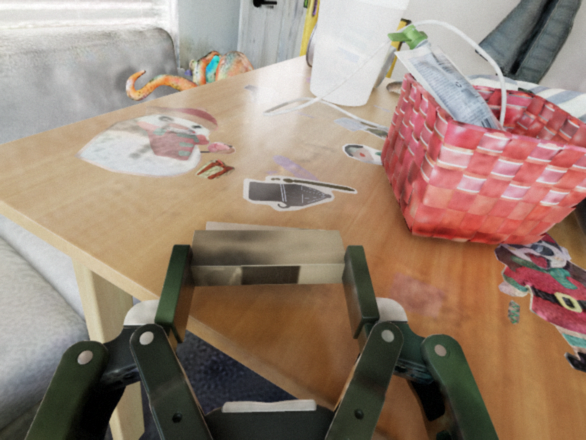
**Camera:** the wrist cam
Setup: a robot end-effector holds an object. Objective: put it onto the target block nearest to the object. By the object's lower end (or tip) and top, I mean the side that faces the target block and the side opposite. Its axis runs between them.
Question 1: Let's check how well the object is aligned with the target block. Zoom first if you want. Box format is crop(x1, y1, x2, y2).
crop(110, 120, 430, 440)
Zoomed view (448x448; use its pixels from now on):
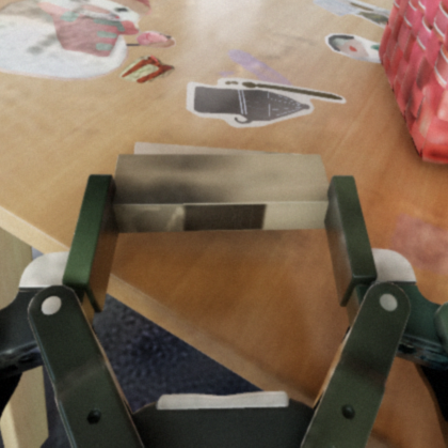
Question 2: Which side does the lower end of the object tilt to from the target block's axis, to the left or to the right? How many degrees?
Right, 4.6°
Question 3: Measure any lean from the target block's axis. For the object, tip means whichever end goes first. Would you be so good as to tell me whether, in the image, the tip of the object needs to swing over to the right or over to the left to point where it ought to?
It needs to swing 4.6° over to the left.
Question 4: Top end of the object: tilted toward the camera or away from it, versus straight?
Toward
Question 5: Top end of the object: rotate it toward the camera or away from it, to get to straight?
Away
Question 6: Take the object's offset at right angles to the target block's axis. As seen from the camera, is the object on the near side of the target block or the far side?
near
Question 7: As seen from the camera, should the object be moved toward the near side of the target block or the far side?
far
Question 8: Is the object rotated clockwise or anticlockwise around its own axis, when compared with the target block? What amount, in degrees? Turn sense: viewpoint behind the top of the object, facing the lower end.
Anticlockwise, 0.8°
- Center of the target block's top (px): [222, 166]
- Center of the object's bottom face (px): [221, 205]
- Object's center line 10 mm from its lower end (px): [223, 186]
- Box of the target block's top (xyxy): [128, 140, 312, 192]
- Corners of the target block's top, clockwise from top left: [135, 140], [302, 153], [312, 192], [128, 181]
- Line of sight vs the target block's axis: 48.1°
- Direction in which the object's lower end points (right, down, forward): [-0.09, 0.76, 0.64]
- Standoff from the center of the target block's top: 6.2 mm
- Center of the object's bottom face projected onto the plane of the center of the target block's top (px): [219, 216]
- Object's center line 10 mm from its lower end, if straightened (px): [225, 186]
